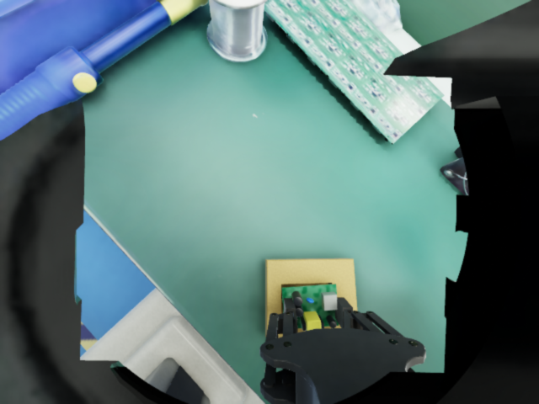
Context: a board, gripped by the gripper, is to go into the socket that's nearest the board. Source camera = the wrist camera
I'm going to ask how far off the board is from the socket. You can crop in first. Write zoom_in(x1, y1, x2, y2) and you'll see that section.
zoom_in(250, 260, 350, 360)
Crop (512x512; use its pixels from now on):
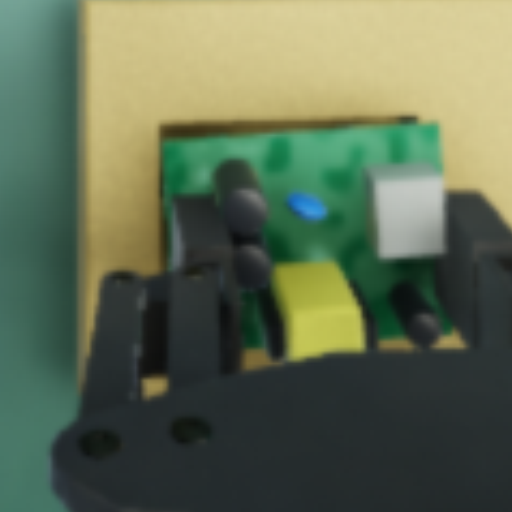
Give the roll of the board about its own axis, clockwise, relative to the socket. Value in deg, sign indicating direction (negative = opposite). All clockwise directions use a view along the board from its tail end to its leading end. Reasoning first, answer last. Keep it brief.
Across its leading end, its midline runs from [167, 245] to [444, 225]
Matched to the socket, that would run from [167, 236] to [444, 235]
So it's rolled about 4° counterclockwise
=> -4
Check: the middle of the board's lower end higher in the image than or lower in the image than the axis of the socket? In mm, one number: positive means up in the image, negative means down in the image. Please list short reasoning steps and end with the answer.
Leading end at [306, 235], socket at [294, 227]
Gap along the axis ≈ 7.5 mm
Pushed straight in, it lands at [293, 224]
Its miss has a component of 3.0 px up in the image
Scale that way ≈ 6.0 px/mm
Offset = 3.0 / 6.0 = 0.5 mm
=> +0.5
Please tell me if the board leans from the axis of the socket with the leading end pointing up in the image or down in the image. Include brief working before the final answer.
Leading end at [306, 235]
10 mm back along its center line: [319, 262]
If it were straight, that would be at [324, 251]
The difference has a component of 11.4 px down in the image
At about 6.59 px/mm, that's 11.4 / 6.59 = 1.7 mm
Its tail end leans asin(1.7 / 10) = 10° that way, so its leading end points up in the image
=> Up
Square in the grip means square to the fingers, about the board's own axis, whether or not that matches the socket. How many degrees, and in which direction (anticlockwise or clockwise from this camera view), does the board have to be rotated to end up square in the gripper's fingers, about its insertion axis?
3°, clockwise
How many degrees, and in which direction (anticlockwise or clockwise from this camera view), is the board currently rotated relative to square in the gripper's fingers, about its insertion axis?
3°, anticlockwise
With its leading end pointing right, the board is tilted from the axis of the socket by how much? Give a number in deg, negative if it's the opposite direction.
+6
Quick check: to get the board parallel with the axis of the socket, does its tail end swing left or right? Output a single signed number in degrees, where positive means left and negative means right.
-6
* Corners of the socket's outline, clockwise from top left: [158, 123], [419, 115], [431, 332], [161, 346]
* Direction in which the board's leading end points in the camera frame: [-0.02, 0.02, 1.00]
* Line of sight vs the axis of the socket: 21 deg
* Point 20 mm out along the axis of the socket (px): [330, 259]
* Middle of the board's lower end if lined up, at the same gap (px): [307, 238]
